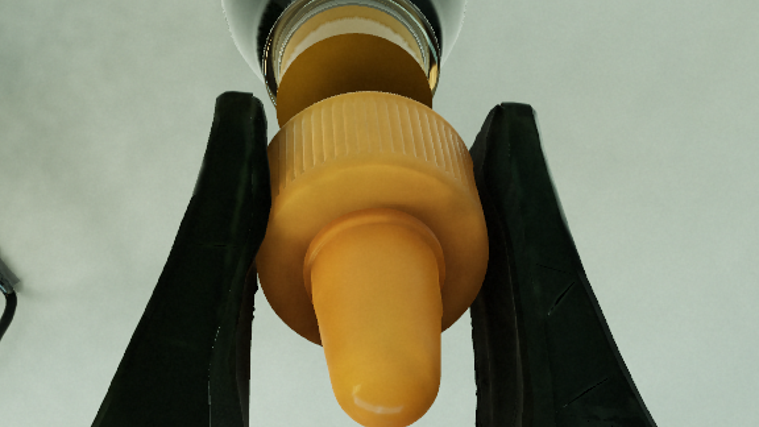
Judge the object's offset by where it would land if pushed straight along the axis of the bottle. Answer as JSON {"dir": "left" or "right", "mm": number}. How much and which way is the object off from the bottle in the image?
{"dir": "right", "mm": 0.7}
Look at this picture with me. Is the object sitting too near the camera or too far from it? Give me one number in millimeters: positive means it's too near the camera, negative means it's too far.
-4.0 mm
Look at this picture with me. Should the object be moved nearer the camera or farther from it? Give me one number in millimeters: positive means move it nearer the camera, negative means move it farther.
+4.0 mm
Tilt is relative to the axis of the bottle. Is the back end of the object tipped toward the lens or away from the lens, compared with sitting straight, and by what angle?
Away from the lens, 2°
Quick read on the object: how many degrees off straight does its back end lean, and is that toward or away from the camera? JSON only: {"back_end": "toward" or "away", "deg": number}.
{"back_end": "away", "deg": 2}
